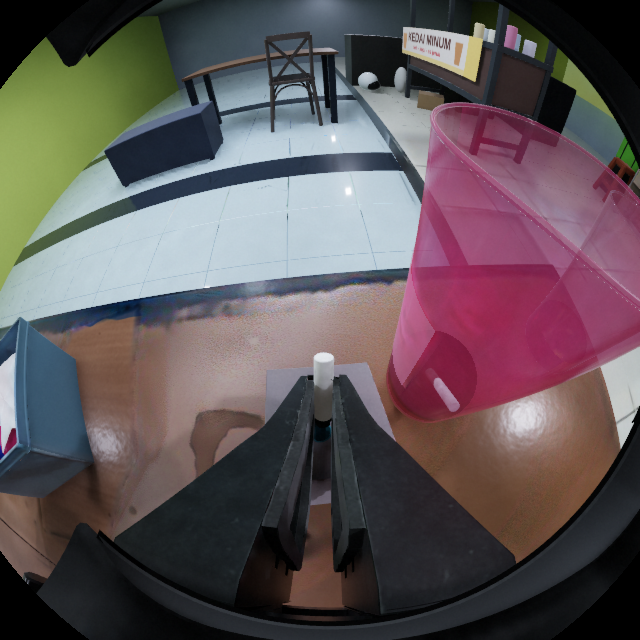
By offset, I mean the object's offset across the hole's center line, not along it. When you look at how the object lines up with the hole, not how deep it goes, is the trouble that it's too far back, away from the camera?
No

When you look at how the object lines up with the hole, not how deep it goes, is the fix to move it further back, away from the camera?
Yes

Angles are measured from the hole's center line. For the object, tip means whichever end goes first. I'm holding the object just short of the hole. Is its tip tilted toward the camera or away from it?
Toward the camera.

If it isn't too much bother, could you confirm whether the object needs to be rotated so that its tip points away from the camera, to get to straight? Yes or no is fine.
Yes
